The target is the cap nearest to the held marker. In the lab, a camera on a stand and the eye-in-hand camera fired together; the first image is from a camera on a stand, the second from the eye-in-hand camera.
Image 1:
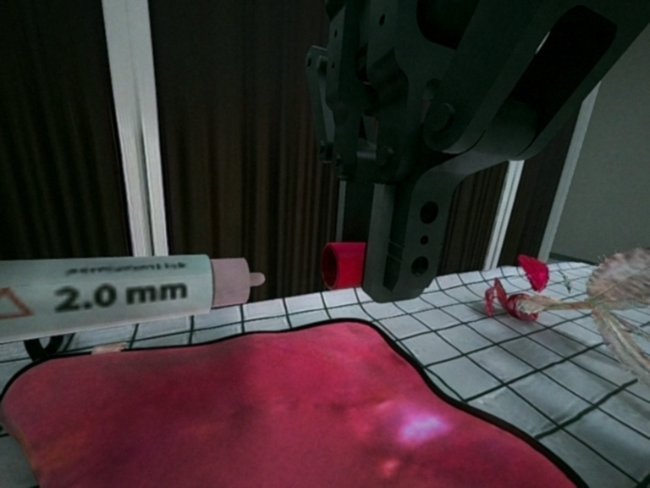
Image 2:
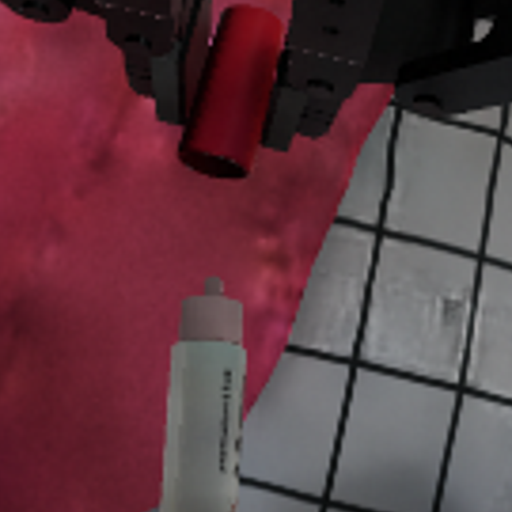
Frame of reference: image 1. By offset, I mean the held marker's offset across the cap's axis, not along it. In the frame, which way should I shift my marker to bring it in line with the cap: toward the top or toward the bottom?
top
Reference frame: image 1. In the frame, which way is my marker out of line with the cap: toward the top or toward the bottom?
bottom
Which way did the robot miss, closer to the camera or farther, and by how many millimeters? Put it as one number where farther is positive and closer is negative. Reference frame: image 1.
-5.4 mm
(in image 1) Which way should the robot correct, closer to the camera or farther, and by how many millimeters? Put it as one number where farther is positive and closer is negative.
+5.4 mm
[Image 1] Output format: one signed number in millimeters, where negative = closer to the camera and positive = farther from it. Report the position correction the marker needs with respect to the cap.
5.4
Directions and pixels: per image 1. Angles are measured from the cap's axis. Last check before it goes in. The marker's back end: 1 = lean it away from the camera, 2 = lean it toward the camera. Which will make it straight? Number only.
1
